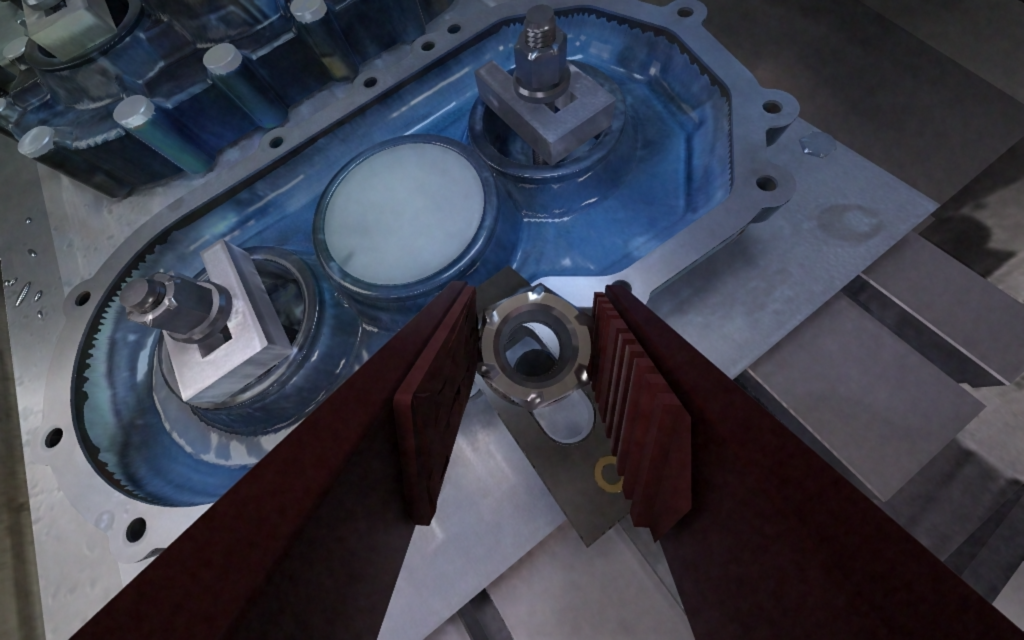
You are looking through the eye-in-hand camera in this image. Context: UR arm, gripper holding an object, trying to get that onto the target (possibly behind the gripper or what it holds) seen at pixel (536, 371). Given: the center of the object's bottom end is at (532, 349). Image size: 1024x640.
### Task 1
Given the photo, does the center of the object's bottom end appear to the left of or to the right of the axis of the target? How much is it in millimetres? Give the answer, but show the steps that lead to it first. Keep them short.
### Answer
Bottom at (532, 349), target at (536, 371)
Gap along the axis ≈ 6.8 mm
Pushed straight on, it lands at (533, 354)
Its miss has a component of 2.2 px left
Scale that way ≈ 3.33 px/mm
Offset = 2.2 / 3.33 = 0.7 mm
Answer: 0.7 mm left

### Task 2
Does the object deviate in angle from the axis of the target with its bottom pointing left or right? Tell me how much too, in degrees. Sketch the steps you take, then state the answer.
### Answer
Bottom at (532, 349)
20 mm back along its center line: (534, 346)
If it were straight, that would be at (527, 330)
The difference has a component of 7.0 px right
At about 4.53 px/mm, that's 7.0 / 4.53 = 1.5 mm
Its upper end leans asin(1.5 / 20) = 4° that way, so its bottom points left
Answer: 4 degrees left

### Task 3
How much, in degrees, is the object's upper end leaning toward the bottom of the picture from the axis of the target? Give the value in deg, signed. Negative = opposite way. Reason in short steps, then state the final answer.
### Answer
Bottom at (532, 349)
20 mm back along its center line: (534, 346)
If it were straight, that would be at (527, 330)
The difference has a component of 16.1 px toward the bottom of the picture
At about 4.39 px/mm, that's 16.1 / 4.39 = 3.7 mm
Its upper end leans asin(3.7 / 20) = 11° that way, so its bottom points toward the top of the picture
Answer: +11

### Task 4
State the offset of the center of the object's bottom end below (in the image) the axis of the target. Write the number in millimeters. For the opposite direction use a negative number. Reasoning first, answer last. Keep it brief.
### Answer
Bottom at (532, 349), target at (536, 371)
Gap along the axis ≈ 6.8 mm
Pushed straight on, it lands at (533, 354)
Its miss has a component of 17.0 px toward the top of the picture
Scale that way ≈ 3.31 px/mm
Offset = 17.0 / 3.31 = 5.1 mm
Answer: -5.1
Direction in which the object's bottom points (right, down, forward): [0.04, 0.13, 0.99]
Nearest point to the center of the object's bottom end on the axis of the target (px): (535, 367)
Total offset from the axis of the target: 5.2 mm
